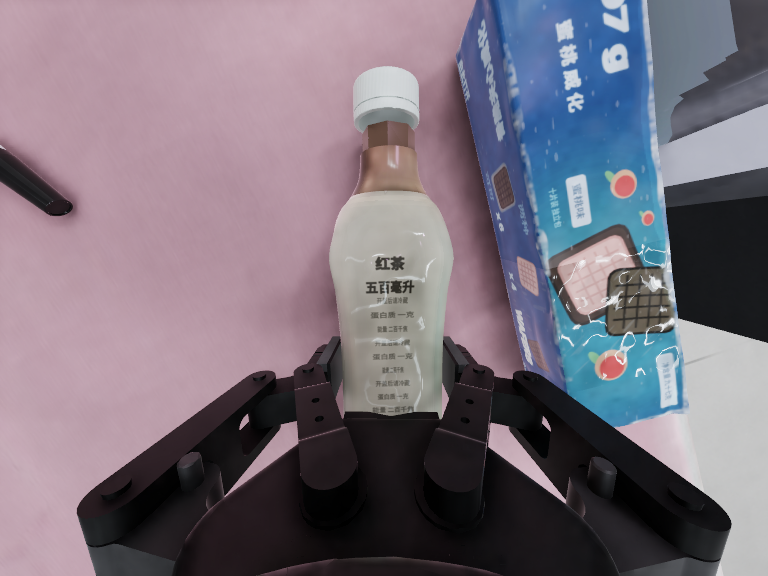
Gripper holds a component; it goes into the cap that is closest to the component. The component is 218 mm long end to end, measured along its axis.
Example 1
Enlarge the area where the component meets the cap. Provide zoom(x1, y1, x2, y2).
zoom(200, 30, 460, 290)
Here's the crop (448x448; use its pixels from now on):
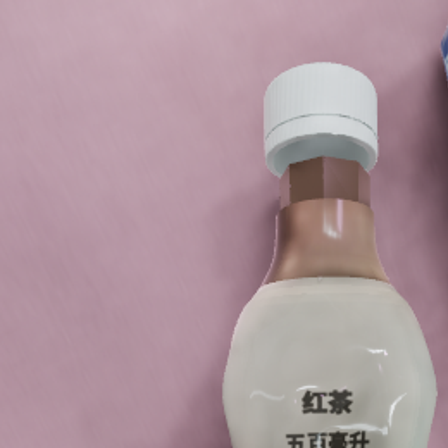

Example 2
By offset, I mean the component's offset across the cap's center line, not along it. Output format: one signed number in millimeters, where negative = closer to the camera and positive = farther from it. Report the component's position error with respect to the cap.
2.1

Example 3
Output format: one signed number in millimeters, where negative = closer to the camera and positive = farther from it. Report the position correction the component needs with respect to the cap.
-2.1

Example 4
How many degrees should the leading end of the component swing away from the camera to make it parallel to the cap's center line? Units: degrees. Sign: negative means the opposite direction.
-1

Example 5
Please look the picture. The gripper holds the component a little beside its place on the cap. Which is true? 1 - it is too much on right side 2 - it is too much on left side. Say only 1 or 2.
1

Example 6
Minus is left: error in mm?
0.9 mm
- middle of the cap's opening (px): (321, 162)
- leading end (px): (324, 177)
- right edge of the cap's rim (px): (370, 161)
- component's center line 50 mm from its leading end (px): (326, 357)
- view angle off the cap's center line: 67 degrees
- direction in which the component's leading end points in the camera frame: [-0.01, -0.99, -0.16]
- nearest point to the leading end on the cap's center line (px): (321, 174)
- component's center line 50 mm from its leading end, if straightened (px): (327, 357)
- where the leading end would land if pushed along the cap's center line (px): (324, 166)
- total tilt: 1 degree
